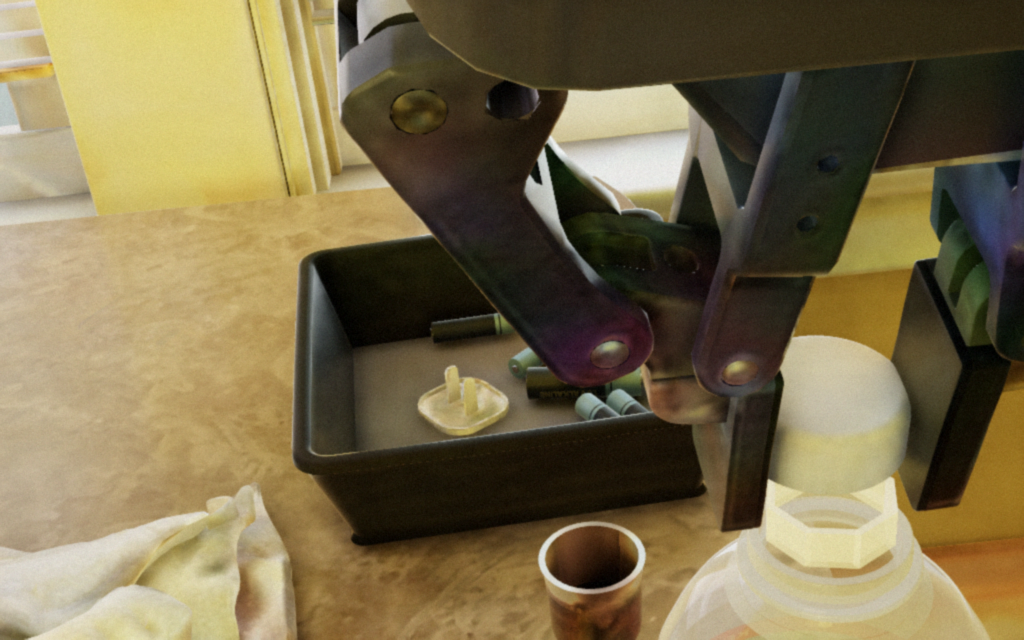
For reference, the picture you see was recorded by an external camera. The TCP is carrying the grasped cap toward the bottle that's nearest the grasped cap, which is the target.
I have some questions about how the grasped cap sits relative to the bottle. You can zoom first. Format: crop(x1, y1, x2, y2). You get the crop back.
crop(710, 360, 990, 640)
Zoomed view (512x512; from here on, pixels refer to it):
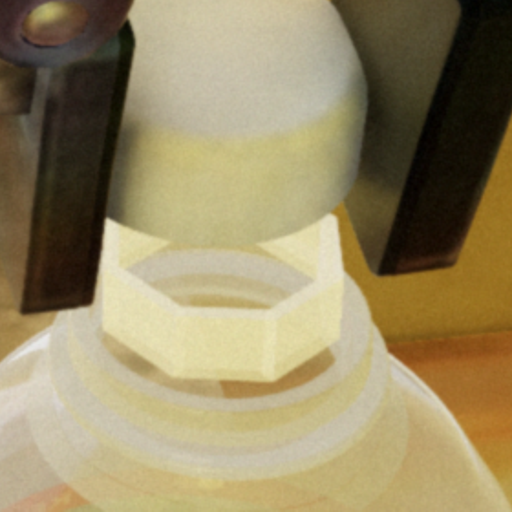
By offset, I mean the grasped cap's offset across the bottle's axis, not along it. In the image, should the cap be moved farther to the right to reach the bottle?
Yes
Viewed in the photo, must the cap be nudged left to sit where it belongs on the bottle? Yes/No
No
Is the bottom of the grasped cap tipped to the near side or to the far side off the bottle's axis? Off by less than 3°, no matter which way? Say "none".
far side
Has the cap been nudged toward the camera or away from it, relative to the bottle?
Toward it
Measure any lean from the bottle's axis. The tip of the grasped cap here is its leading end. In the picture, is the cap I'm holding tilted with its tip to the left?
Yes
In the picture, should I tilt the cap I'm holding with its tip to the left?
No
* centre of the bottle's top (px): (220, 242)
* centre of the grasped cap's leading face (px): (198, 136)
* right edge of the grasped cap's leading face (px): (360, 153)
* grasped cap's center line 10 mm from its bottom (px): (209, 52)
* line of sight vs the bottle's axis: 52°
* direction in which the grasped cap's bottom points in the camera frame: [0.04, 0.79, 0.61]
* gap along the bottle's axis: 13.0 mm
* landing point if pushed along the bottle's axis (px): (194, 250)
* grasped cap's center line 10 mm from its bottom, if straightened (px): (201, 43)
